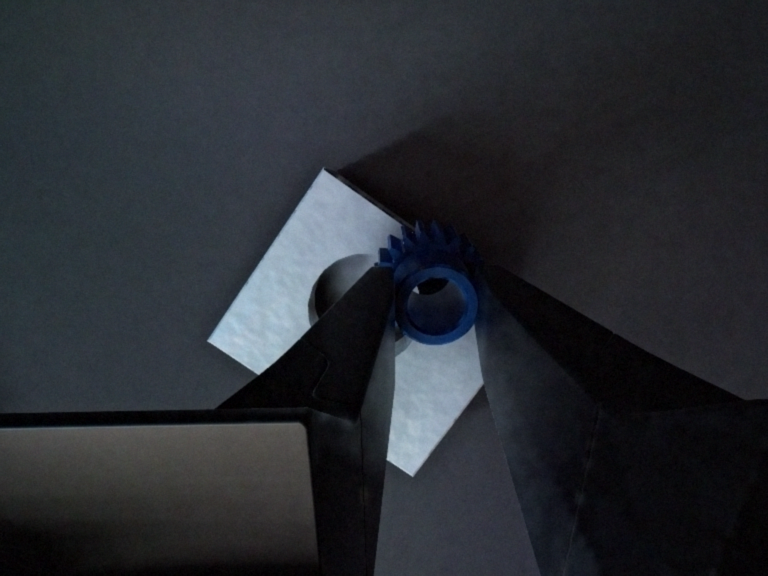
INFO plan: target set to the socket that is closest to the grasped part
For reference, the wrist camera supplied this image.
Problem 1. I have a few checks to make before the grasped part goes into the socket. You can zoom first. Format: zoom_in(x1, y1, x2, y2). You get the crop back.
zoom_in(180, 110, 570, 500)
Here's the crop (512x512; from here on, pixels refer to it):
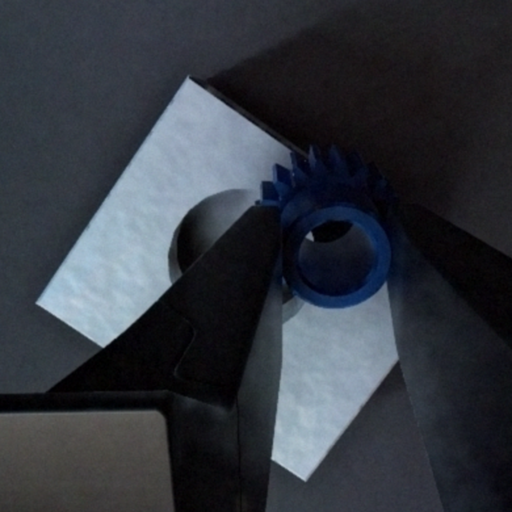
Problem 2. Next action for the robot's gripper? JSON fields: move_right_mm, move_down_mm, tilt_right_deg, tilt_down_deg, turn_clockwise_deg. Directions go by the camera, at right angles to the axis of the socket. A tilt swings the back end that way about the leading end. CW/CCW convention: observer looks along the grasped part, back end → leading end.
{"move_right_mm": -13.1, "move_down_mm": 9.1, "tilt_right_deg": -1, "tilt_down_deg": -10, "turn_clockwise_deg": 0}
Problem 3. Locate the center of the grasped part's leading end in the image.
[324, 212]
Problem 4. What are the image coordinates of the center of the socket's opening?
[242, 263]
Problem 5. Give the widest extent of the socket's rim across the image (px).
150 px
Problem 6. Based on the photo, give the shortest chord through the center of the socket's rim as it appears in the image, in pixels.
146 px
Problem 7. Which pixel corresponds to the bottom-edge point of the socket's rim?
[243, 336]
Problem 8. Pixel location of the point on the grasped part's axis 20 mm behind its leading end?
[335, 257]
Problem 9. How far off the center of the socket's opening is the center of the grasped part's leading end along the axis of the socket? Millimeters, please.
Unclear when looking along the axis: probably 0 to 6 mm. A look from the side would help.
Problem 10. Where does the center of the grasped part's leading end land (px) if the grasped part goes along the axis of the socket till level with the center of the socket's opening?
[322, 209]
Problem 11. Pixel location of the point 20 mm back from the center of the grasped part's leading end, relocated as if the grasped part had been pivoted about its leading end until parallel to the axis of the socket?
[333, 232]
